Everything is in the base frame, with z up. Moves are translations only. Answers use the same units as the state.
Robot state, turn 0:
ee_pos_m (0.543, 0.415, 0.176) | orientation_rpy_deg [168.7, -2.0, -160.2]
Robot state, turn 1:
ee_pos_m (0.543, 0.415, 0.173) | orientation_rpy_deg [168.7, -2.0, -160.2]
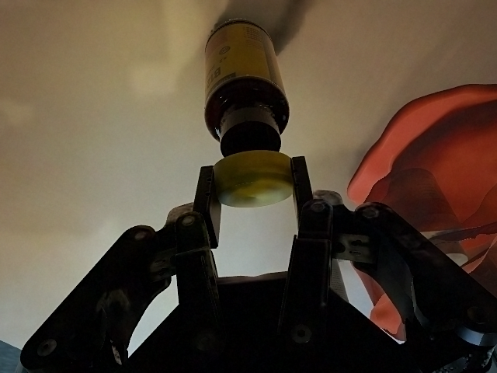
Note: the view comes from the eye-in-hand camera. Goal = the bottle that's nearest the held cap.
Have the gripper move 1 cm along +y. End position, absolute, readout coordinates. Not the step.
(0.543, 0.425, 0.173)
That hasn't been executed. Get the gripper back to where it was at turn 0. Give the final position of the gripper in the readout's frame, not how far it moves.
(0.543, 0.415, 0.176)
